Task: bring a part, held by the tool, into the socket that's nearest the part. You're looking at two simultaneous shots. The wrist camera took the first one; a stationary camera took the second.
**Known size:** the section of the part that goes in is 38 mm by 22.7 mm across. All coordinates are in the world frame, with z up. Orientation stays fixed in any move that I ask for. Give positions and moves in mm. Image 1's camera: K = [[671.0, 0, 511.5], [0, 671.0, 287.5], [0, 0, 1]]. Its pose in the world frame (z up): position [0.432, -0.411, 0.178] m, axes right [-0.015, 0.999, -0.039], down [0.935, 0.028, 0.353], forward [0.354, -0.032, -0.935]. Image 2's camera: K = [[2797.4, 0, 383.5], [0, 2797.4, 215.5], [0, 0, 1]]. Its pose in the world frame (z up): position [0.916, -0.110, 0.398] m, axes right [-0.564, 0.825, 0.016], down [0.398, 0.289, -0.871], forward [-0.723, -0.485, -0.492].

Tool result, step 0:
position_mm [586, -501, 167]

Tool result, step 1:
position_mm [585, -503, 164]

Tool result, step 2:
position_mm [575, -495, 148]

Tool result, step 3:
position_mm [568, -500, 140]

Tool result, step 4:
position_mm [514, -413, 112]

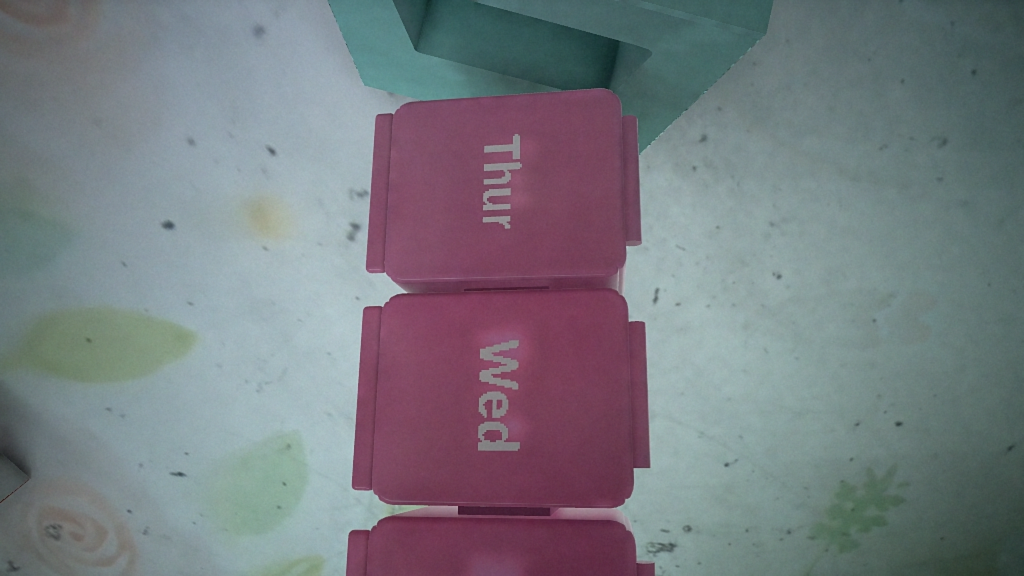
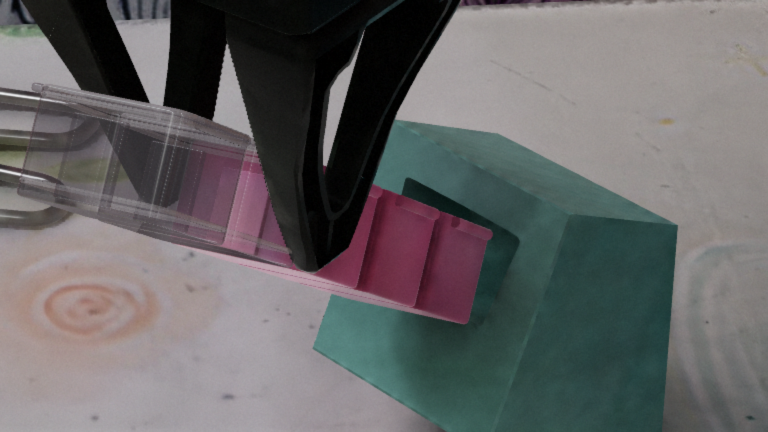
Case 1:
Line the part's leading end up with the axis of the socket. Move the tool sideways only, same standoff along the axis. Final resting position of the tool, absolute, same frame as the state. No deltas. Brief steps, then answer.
Now at [514, -413, 112]
Move by [-2, -3, 3]
x: 514 - 2 = 512
y: -413 - 3 = -416
z: 112 + 3 = 115
Answer: [512, -416, 115]
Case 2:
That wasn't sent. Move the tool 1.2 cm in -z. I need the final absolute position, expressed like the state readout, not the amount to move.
[514, -413, 100]
